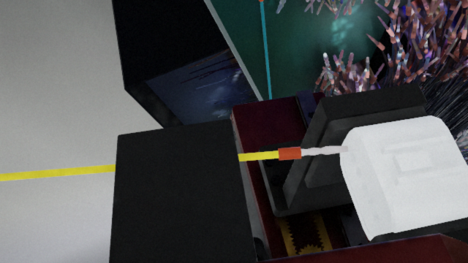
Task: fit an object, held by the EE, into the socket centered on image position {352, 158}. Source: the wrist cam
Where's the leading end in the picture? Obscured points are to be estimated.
(347, 148)

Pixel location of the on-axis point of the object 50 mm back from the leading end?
(153, 164)

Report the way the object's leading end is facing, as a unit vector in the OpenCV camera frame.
[1.00, -0.08, -0.03]

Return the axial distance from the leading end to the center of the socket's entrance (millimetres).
1.5 mm

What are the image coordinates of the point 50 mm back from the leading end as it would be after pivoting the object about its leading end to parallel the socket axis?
(151, 182)

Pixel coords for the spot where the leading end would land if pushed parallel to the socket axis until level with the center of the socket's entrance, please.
(352, 147)

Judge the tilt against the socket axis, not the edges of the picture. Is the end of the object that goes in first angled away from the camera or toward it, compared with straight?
toward

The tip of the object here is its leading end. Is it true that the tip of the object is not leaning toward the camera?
No

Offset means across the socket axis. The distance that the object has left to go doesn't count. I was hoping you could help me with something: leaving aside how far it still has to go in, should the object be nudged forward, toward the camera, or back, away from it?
back

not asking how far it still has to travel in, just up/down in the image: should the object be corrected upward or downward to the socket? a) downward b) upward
a

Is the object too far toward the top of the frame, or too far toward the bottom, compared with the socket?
Too far toward the top

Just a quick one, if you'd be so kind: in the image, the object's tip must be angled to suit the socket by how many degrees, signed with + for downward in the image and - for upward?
-5°

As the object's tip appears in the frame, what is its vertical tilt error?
Tip tilted down
